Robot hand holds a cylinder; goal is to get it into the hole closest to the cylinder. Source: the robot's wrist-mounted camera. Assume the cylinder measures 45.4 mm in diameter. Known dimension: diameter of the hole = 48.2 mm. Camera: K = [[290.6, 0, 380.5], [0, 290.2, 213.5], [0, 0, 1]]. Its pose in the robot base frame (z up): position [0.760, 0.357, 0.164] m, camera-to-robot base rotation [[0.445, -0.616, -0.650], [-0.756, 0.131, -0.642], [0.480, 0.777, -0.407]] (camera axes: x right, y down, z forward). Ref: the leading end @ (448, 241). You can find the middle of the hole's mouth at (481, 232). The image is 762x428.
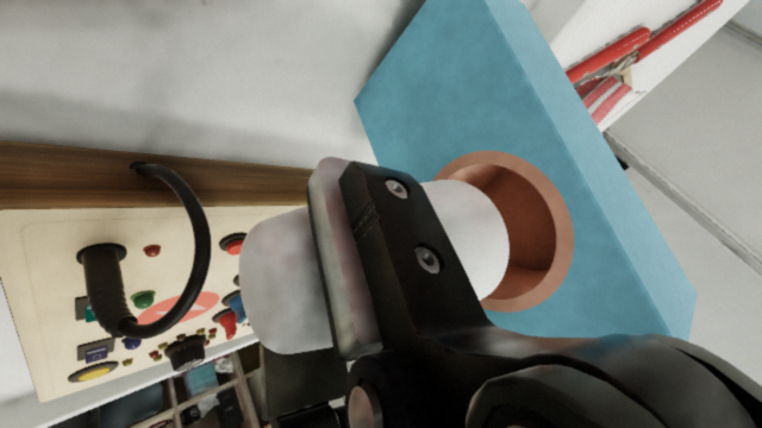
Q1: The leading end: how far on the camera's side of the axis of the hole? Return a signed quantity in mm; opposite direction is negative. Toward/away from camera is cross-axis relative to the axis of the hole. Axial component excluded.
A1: -10
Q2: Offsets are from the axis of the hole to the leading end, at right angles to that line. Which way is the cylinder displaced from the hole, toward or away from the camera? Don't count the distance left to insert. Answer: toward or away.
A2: away
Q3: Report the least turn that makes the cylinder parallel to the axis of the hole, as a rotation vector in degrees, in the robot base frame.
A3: [1, 0, 3]
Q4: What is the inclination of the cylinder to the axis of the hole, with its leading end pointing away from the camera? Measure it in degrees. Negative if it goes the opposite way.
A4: 3
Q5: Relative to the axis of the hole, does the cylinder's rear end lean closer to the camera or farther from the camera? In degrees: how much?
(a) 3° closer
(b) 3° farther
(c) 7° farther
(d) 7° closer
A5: a
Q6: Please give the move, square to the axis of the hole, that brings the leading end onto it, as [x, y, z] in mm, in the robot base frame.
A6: [9.5, 0.0, 4.0]
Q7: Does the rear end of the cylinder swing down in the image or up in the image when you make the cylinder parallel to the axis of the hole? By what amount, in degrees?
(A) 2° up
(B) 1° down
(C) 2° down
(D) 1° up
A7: C
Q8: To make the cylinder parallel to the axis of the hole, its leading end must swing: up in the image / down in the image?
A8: up
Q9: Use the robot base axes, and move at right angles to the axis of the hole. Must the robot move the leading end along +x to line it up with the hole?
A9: yes
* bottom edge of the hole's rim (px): (506, 299)
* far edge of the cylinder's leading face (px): (406, 254)
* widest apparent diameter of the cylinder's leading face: 126 px
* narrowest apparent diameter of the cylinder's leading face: 103 px
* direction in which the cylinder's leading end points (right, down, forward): [0.74, -0.08, 0.67]
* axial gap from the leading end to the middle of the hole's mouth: 6 mm
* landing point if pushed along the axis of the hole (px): (458, 238)
